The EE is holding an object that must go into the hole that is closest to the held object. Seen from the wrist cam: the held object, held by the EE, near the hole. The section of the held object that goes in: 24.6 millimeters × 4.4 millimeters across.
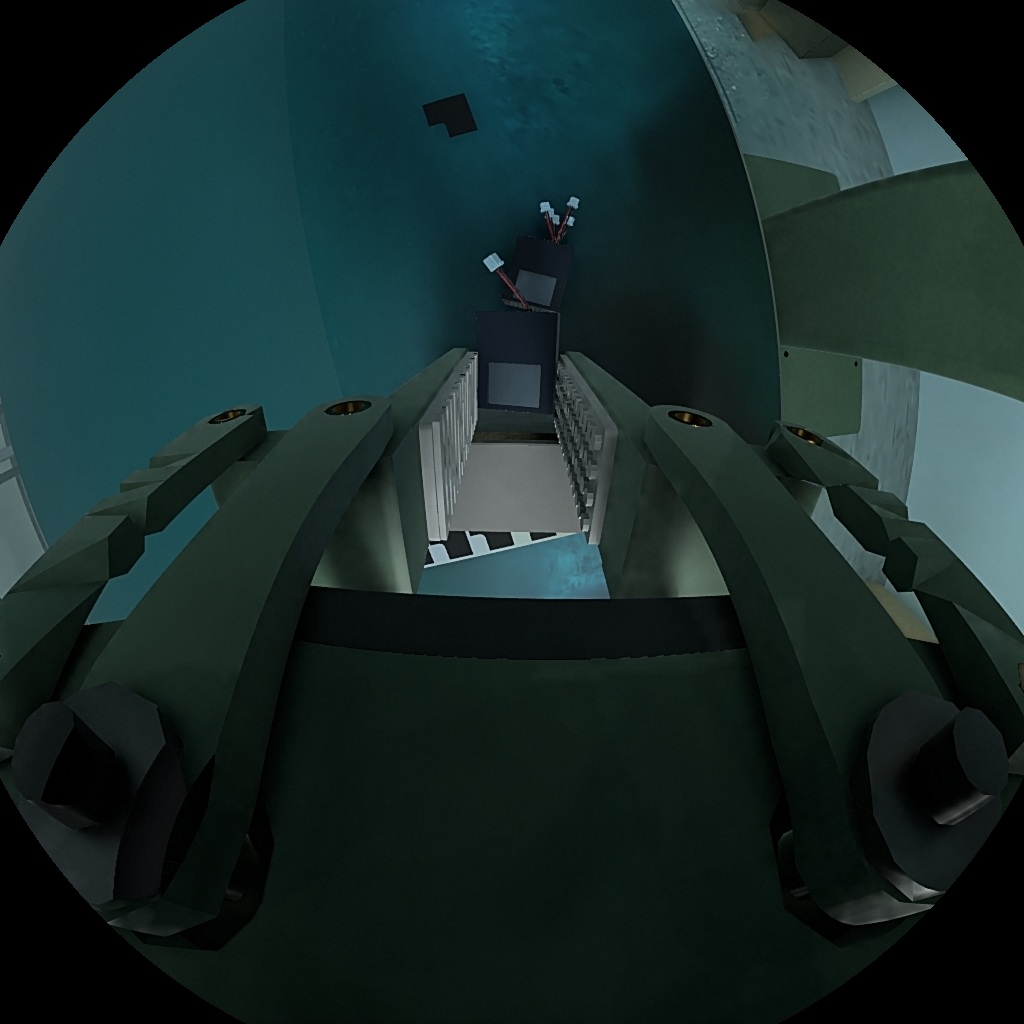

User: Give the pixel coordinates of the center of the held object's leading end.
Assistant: [514, 409]
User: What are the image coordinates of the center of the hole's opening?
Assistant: [515, 436]
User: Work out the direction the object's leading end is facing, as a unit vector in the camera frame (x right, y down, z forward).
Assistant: [-0.03, 0.90, 0.44]
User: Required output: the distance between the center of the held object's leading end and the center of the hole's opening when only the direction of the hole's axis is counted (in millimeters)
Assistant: 10.3 mm
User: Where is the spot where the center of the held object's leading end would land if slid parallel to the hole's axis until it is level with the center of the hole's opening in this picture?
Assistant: [514, 441]
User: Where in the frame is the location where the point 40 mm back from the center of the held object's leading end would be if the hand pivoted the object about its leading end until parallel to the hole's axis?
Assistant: [516, 280]
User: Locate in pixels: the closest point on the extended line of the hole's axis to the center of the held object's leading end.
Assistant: [516, 405]
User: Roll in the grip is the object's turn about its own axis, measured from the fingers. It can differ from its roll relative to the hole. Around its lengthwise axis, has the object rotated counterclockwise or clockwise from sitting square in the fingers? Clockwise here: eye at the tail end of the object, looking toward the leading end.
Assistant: Clockwise
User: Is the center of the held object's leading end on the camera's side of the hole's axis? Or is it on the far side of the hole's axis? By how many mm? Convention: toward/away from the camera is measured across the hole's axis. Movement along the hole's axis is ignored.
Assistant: Camera's side, 7.8 mm
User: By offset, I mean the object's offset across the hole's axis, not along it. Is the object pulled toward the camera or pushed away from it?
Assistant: pulled
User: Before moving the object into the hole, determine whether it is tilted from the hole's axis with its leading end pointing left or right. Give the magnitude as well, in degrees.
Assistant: Left, 1°
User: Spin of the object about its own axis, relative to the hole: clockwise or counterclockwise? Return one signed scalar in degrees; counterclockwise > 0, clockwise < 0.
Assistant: -16
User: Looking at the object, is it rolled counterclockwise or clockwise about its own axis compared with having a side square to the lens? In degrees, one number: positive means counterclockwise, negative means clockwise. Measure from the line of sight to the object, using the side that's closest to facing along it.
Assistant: -16
